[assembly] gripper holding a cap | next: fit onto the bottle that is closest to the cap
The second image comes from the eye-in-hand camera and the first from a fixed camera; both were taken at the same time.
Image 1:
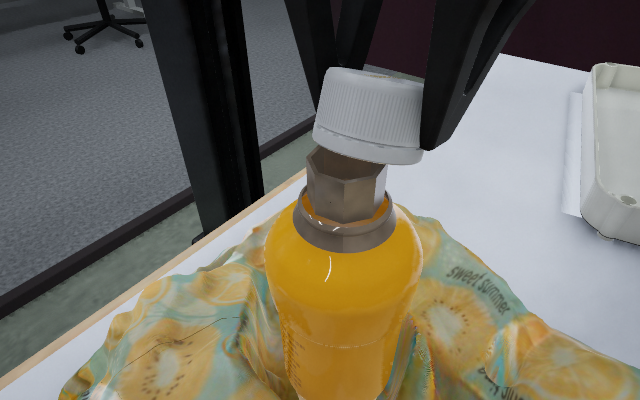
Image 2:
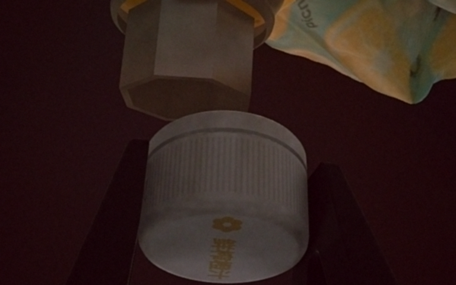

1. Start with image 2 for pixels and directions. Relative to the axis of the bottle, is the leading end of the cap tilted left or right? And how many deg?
Left, 1°
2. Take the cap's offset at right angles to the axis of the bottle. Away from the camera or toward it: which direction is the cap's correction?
Toward the camera.
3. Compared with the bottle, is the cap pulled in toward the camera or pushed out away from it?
Pushed out
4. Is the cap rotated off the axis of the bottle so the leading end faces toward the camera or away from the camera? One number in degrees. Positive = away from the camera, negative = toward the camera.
21
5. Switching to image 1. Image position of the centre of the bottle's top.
(347, 158)
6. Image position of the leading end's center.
(366, 147)
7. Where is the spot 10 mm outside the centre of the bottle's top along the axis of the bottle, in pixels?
(348, 130)
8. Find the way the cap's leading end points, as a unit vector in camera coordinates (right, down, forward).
[-0.18, 0.91, 0.37]
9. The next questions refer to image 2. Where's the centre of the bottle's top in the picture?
(186, 101)
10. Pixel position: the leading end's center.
(225, 161)
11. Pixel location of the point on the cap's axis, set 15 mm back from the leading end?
(223, 229)
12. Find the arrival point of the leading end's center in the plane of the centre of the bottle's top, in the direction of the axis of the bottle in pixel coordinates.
(228, 114)
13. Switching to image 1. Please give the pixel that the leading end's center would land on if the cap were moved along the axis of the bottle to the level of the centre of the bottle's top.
(364, 175)
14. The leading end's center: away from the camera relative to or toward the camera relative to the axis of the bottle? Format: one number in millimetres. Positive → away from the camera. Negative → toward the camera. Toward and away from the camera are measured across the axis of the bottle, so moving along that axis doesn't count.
-8
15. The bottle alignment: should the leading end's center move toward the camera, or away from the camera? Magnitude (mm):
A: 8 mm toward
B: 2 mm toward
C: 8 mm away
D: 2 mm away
C
